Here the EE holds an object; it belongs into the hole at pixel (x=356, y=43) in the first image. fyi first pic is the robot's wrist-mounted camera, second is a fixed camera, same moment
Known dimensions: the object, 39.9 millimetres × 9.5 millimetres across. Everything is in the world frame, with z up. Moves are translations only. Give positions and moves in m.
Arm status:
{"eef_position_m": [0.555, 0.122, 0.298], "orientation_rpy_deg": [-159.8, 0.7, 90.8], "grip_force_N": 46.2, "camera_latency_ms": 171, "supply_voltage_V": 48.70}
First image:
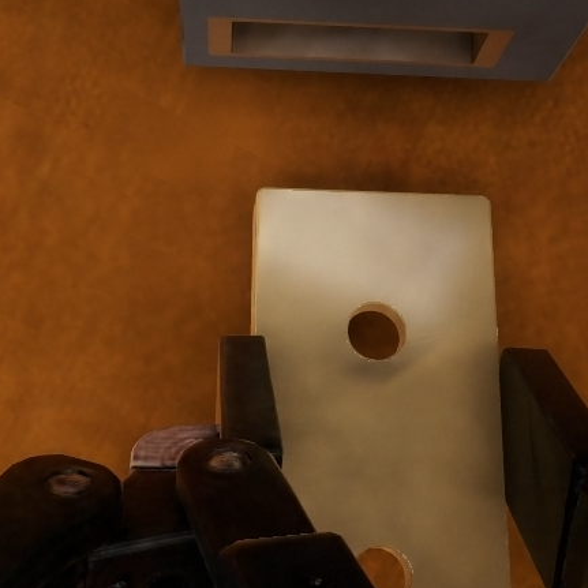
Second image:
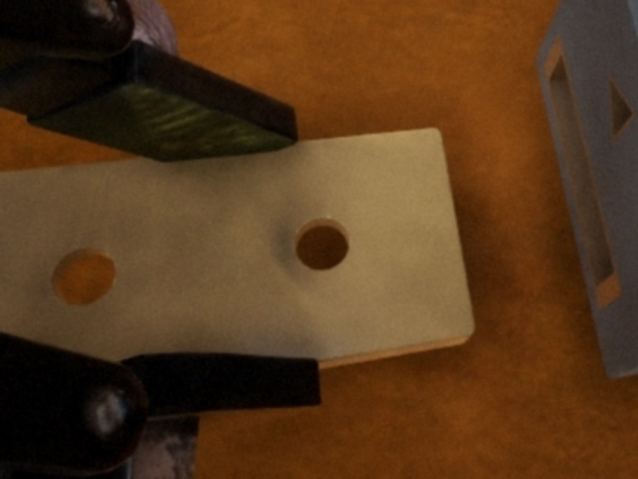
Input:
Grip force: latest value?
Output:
46.2 N

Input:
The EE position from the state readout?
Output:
[0.555, 0.122, 0.298]

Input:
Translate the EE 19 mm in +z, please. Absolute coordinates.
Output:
[0.555, 0.122, 0.317]
